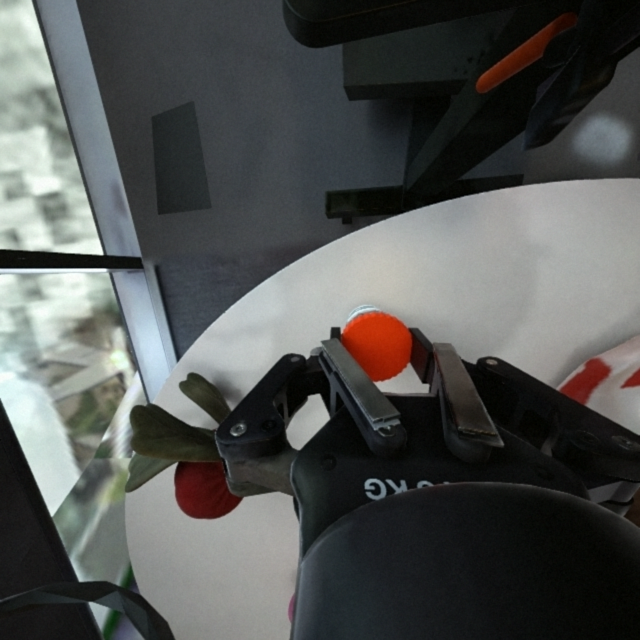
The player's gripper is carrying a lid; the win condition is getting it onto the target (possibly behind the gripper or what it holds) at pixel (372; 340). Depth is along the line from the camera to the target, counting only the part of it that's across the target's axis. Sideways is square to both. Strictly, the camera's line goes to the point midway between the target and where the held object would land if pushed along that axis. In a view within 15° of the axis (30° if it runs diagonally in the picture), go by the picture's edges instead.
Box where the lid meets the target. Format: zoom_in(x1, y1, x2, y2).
zoom_in(310, 290, 430, 410)
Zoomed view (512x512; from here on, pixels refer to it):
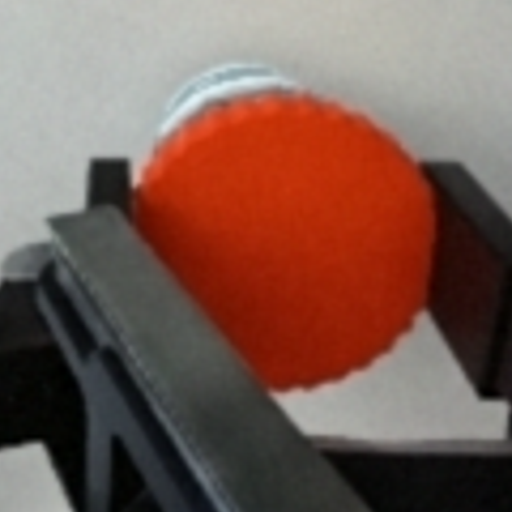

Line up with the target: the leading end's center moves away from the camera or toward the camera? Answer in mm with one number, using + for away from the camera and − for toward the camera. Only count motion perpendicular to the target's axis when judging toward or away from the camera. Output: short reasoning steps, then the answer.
Leading end at (273, 238), target at (265, 215)
Gap along the axis ≈ 6.7 mm
Pushed straight on, it lands at (269, 226)
Its miss has a component of 11.5 px away from the camera
Scale that way ≈ 5.45 px/mm
Offset = 11.5 / 5.45 = 2.1 mm
Answer: -2.1

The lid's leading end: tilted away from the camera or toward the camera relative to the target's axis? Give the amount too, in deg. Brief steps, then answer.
If it were straight, the lid would be seen about 20° from end-on
It's seen about 26° from end-on
Its tail end leans 26 - 20 = 6° away from the camera, so its leading end points toward the camera
Answer: toward, 6°

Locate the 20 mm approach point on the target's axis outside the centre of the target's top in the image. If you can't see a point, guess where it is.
(279, 254)

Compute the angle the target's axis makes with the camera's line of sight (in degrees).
19°

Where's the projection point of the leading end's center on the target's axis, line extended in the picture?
(269, 227)
